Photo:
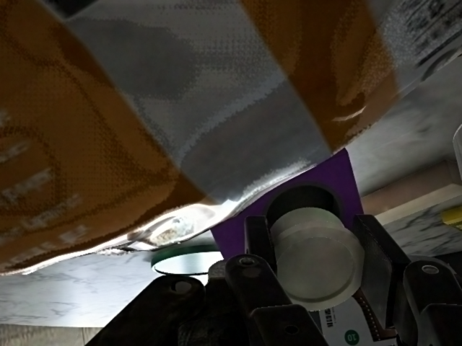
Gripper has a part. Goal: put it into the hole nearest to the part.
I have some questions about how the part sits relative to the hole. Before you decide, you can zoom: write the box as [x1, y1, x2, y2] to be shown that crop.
[200, 146, 400, 346]
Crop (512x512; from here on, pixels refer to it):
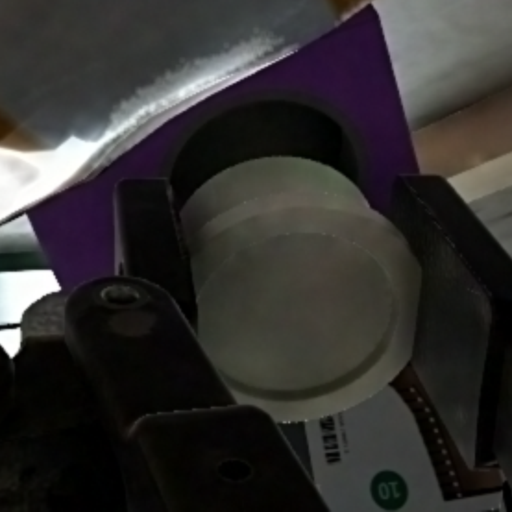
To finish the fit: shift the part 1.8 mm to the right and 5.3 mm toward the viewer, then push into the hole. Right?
No. That move goes the wrong way. Tilt the part's rear end 2 degrees away from the viewer, pivoting on its leading end. Move the part 1.8 mm to the right and 5.3 mm away from the viewer. Then slide it straight in.
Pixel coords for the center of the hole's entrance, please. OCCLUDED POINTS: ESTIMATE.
(264, 182)
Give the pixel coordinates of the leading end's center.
(272, 244)
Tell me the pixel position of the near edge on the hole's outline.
(238, 105)
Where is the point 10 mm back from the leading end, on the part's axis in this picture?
(285, 287)
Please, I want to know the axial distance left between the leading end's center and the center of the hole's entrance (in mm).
22.4 mm
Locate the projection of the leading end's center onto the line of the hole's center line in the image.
(293, 269)
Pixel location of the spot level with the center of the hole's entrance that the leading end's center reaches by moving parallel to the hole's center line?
(244, 159)
